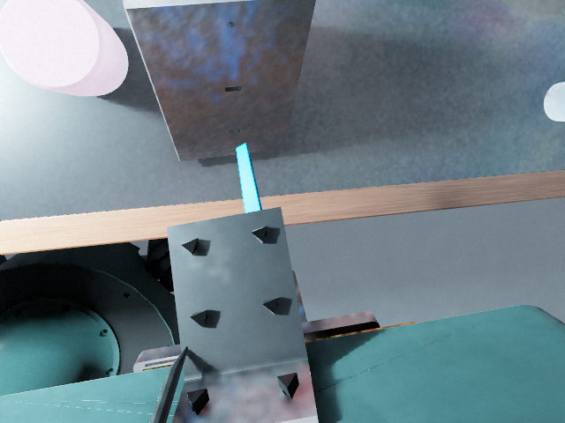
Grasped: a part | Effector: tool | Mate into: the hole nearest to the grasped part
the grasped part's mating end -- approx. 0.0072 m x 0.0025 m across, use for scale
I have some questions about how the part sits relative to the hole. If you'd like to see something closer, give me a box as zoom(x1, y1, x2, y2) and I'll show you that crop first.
zoom(150, 50, 310, 210)
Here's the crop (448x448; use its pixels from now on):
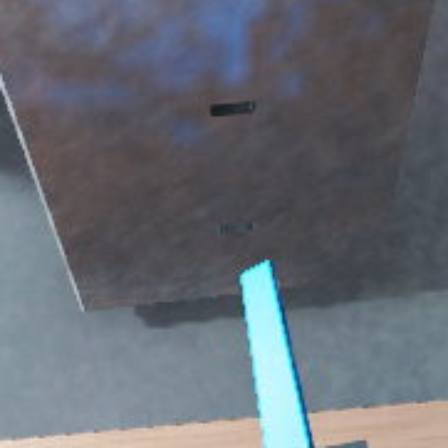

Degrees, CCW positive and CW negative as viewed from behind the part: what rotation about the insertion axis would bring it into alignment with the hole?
-26°

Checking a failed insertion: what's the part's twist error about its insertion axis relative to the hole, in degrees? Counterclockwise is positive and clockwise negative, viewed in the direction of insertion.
26°

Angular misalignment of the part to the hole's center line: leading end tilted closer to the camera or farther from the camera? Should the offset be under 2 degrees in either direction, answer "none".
Closer

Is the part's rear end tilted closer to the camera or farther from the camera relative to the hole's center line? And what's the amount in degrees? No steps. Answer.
Farther, 6 degrees

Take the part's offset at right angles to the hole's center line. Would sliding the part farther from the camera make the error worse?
Yes

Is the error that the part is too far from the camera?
Yes
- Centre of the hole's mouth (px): (232, 109)
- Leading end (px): (256, 265)
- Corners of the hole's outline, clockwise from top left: (209, 105), (255, 101), (255, 112), (210, 117)
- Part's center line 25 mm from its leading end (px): (281, 401)
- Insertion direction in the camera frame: [-0.17, -0.94, 0.28]
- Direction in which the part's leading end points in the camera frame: [-0.19, -0.97, 0.18]
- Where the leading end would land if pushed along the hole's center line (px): (233, 121)
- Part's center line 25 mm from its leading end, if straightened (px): (278, 397)
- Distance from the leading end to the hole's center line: 3.7 mm
